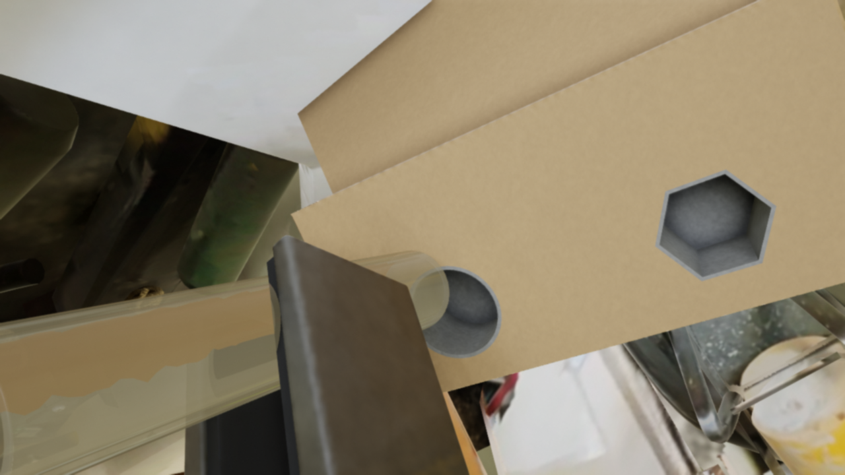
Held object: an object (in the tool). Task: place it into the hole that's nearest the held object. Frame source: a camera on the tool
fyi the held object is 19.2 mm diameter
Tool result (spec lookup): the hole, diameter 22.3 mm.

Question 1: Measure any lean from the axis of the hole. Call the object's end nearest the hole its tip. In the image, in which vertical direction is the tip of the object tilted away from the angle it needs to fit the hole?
Down
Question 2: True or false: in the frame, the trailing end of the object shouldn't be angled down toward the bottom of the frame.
False
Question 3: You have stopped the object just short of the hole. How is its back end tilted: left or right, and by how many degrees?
Left, 9°
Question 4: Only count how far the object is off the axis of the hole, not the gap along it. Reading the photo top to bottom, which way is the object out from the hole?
Toward the top
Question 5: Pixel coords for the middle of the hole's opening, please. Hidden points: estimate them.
(452, 313)
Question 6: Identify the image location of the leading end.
(413, 290)
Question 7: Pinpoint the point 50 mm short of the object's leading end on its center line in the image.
(275, 330)
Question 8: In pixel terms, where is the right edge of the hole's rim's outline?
(497, 319)
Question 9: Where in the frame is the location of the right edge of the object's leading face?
(449, 296)
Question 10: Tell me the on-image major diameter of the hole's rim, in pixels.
92 px
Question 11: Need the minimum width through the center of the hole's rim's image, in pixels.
80 px
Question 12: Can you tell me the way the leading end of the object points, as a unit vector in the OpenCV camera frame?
[0.47, -0.07, 0.88]
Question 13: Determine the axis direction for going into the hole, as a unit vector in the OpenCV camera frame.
[0.32, -0.28, 0.90]
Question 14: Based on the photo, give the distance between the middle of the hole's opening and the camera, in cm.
16.0 cm
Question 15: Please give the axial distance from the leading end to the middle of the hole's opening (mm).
3.7 mm
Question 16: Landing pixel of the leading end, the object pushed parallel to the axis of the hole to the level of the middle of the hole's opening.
(418, 284)
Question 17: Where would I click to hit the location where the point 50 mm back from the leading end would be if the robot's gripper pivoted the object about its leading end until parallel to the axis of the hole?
(315, 392)
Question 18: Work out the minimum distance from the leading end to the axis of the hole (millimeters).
10.8 mm
